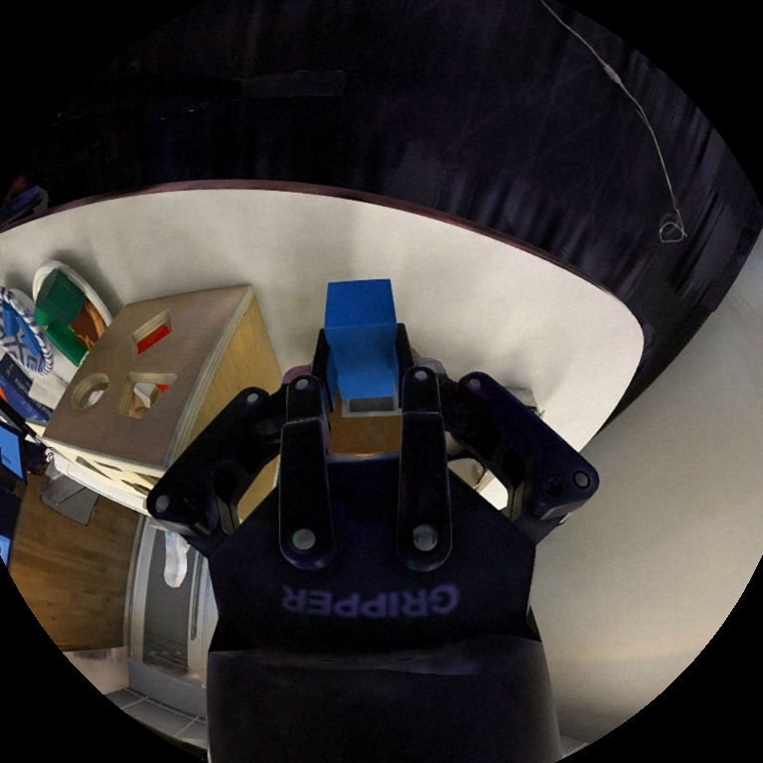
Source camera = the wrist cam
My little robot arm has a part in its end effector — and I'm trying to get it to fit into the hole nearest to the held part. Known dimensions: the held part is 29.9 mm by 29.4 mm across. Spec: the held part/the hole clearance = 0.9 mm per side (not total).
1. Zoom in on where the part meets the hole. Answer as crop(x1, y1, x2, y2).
crop(300, 260, 460, 420)
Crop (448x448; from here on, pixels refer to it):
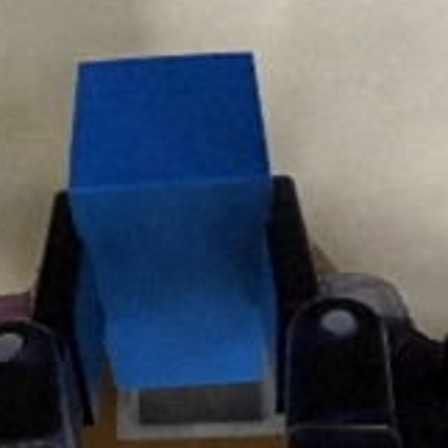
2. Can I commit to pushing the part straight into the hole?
Not yet. Tilt the part's rear end 4° closer to the camera, pivoting on its leading end. Shift the part 2.3 mm right. Then push it straight in.
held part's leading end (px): (185, 324)
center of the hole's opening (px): (198, 360)
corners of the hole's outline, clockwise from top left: (132, 304), (260, 300), (269, 421), (131, 426)
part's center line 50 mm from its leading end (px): (170, 157)
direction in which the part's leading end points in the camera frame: [0.01, 0.53, 0.85]
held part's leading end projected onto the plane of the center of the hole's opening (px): (188, 363)
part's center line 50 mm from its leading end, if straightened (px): (175, 173)
